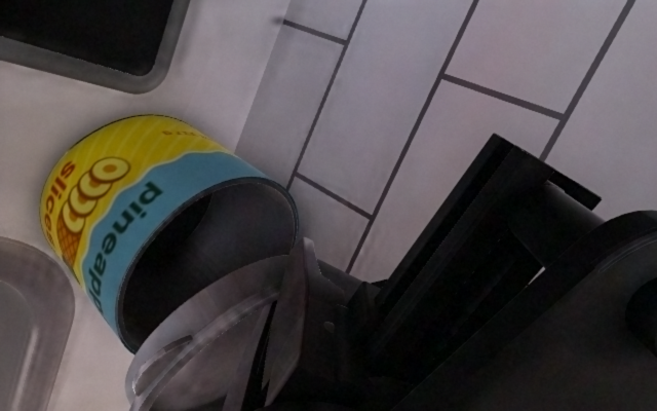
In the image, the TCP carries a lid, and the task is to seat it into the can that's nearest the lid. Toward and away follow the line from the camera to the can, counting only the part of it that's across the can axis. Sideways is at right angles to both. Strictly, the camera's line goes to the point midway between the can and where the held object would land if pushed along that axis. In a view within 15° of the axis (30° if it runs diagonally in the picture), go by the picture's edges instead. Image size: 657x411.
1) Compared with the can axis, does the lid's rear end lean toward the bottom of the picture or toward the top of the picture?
down
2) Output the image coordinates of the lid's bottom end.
(238,335)
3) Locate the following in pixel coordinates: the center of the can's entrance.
(222,272)
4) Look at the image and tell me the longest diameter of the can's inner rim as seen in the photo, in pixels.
210
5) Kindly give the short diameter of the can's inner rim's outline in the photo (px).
121
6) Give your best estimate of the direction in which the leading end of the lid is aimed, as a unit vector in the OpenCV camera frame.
[-0.60, -0.61, 0.52]
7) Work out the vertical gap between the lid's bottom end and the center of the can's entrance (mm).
19.1
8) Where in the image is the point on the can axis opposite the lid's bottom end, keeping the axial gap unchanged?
(262,309)
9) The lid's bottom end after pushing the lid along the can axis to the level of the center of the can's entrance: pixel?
(198,295)
